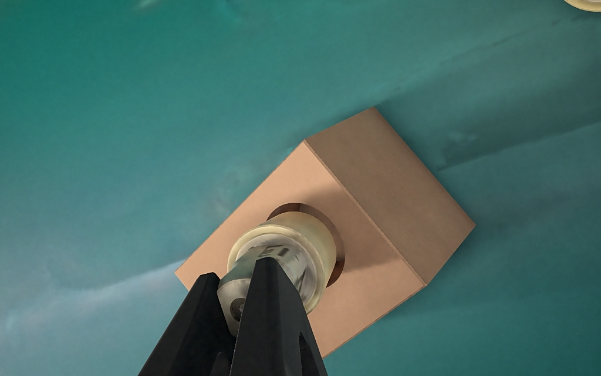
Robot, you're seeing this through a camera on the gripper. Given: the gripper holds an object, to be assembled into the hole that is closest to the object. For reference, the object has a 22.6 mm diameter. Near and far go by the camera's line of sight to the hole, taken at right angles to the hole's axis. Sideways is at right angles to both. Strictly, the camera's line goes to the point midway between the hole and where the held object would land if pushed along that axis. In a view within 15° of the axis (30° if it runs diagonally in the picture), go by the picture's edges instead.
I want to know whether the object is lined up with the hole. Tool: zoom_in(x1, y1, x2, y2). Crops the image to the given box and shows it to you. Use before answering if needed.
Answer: zoom_in(230, 170, 400, 340)
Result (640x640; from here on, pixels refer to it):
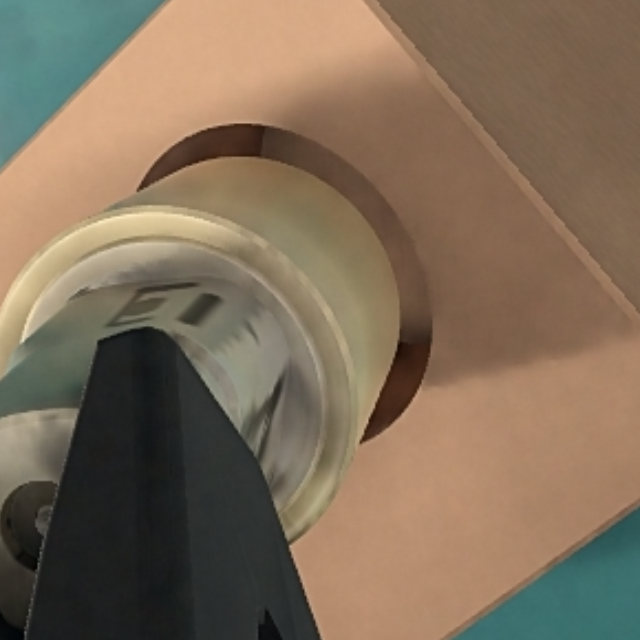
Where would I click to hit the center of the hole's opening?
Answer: (273, 290)
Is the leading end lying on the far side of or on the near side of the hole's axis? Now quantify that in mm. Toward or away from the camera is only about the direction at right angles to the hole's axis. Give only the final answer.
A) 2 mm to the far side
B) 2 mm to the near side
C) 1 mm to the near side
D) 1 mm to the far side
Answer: B
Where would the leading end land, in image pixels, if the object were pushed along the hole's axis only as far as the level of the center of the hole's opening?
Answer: (292, 273)
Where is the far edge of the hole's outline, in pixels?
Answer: (164, 372)
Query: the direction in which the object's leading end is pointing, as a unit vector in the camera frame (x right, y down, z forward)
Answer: [0.24, -0.18, 0.95]
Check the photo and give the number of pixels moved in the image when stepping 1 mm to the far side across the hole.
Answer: 11.8
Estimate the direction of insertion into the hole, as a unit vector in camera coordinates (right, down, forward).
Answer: [0.48, -0.29, 0.83]
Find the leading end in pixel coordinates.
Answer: (252, 303)
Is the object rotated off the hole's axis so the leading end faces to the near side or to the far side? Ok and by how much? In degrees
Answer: 16° to the far side
